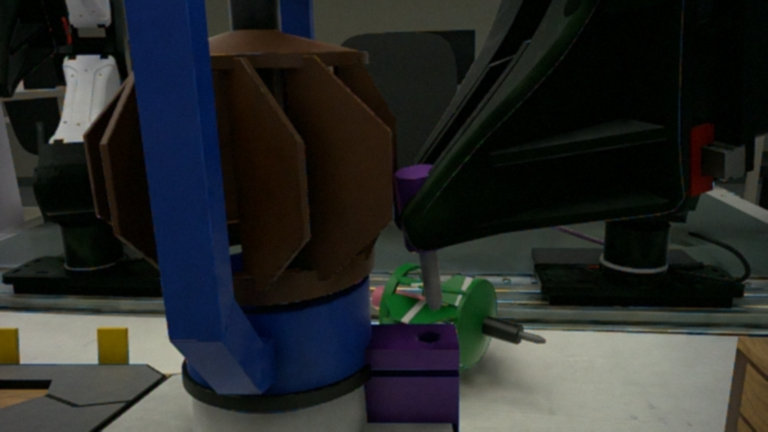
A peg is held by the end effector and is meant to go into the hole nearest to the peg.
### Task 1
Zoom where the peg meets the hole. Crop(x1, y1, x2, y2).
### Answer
crop(410, 230, 550, 370)
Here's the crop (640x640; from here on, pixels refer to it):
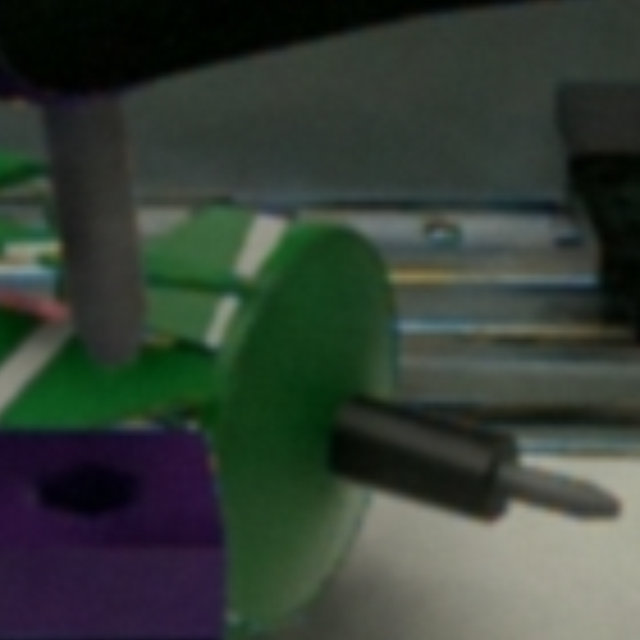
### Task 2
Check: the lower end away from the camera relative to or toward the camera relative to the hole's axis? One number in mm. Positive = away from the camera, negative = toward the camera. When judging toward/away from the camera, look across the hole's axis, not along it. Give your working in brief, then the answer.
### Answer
Lower end at (115, 359), hole at (85, 485)
Gap along the axis ≈ 11.1 mm
Pushed straight in, it lands at (115, 494)
Its miss has a component of 9.5 px toward the camera
Scale that way ≈ 6.09 px/mm
Offset = 9.5 / 6.09 = 1.6 mm
So: -1.6
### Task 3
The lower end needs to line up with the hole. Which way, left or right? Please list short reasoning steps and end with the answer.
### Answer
Lower end at (115, 359), hole at (85, 485)
Gap along the axis ≈ 11.1 mm
Pushed straight in, it lands at (115, 494)
Its miss has a component of 29.7 px right
Scale that way ≈ 13.24 px/mm
Offset = 29.7 / 13.24 = 2.2 mm
So: Left
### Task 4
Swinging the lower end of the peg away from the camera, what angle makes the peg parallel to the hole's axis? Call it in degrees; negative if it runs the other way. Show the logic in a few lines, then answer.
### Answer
If it were straight, the peg would be seen about 66° from end-on
It's seen about 60° from end-on
Its back end leans 66 - 60 = 6° toward the camera, so its lower end points away from the camera
So: -6
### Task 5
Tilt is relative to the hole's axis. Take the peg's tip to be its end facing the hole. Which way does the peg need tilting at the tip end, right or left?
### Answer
Left
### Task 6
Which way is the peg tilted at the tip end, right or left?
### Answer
Right
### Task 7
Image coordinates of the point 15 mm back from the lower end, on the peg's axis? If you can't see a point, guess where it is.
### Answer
(91, 178)
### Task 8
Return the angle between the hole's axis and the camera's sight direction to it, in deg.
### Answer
63°
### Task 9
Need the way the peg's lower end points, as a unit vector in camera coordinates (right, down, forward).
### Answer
[0.14, 0.93, 0.34]
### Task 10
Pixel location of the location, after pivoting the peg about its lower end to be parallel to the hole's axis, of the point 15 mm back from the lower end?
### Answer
(114, 169)
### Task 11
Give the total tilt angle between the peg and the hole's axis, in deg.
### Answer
9°
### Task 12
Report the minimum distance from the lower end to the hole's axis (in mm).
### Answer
2.7 mm
